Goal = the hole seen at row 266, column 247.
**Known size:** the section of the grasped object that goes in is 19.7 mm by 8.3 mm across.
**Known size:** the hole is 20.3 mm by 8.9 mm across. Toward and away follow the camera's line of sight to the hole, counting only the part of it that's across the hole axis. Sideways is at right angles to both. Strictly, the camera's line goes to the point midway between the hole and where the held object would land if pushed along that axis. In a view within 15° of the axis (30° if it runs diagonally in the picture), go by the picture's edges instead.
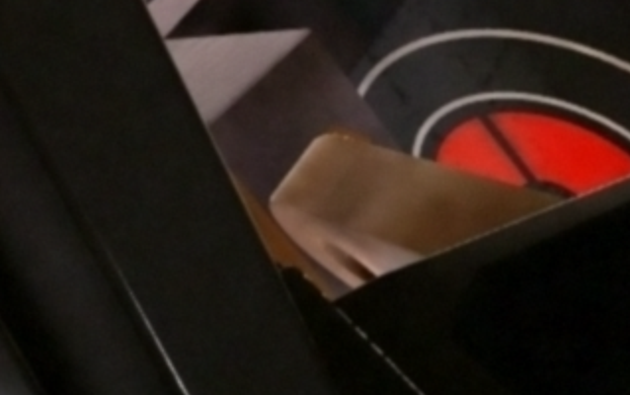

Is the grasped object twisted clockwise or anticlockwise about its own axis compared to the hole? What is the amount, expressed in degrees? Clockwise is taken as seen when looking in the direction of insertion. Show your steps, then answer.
Across its leading end, its midline runs from (295, 244) to (343, 179)
Matched to the hole, that would run from (292, 240) to (346, 182)
So it's rolled about 8° anticlockwise
Final answer: Anticlockwise, 8 degrees
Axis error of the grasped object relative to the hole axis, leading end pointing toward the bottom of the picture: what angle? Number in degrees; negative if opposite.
-3
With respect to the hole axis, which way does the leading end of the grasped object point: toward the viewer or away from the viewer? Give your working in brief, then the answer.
Leading end at (320, 211)
10 mm back along its center line: (375, 229)
If it were straight, that would be at (367, 221)
The difference has a component of 9.9 px away from the viewer
At about 8.95 px/mm, that's 9.9 / 8.95 = 1.1 mm
Its tail end leans asin(1.1 / 10) = 6° that way, so its leading end points toward the viewer
Final answer: Toward
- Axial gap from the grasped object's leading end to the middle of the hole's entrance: 14.1 mm
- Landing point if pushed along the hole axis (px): (263, 198)
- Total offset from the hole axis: 7.6 mm
